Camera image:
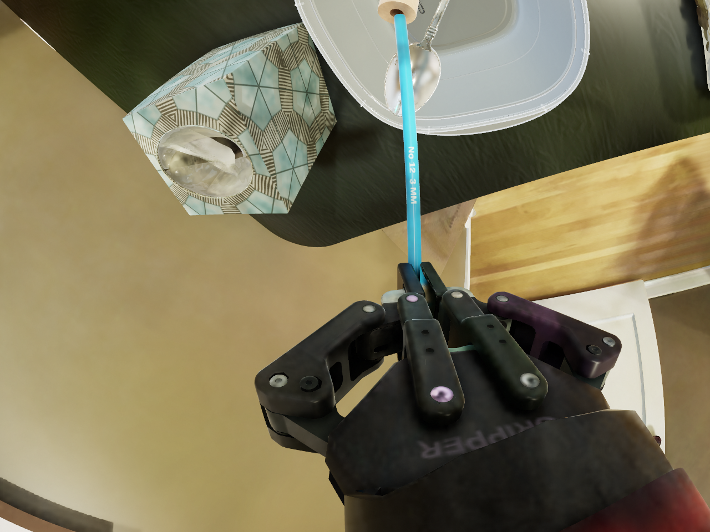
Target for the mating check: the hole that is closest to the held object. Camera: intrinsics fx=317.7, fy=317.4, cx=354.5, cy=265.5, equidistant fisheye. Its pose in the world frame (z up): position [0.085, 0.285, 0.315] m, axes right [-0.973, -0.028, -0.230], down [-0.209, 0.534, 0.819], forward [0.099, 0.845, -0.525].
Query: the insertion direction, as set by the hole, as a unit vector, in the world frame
[0.00, -0.60, -0.80]
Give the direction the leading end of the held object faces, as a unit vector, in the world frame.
[0.23, -0.63, -0.74]
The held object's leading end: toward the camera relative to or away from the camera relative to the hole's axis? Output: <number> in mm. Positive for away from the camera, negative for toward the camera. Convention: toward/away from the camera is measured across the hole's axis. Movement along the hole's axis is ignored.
1.3
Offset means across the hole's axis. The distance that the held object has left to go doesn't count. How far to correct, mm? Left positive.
2.1 mm
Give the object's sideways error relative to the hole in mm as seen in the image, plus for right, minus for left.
+2.1 mm
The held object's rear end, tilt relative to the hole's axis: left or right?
Right
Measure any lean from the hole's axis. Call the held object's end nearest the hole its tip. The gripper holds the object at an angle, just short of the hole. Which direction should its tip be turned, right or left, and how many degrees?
Right, 13 degrees
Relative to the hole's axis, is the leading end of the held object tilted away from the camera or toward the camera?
Toward
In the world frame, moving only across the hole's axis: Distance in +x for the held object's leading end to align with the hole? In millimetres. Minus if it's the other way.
1.9
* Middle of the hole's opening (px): x=396, y=13
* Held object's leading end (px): x=399, y=16
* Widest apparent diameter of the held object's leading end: 12 px
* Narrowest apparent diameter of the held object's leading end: 7 px
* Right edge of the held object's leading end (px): x=405, y=16
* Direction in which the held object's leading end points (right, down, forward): [-0.03, -0.99, -0.12]
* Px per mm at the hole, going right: 1.7
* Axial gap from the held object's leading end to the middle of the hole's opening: 0.9 mm
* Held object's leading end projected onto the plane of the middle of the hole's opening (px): x=399, y=15
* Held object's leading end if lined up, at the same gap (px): x=396, y=14
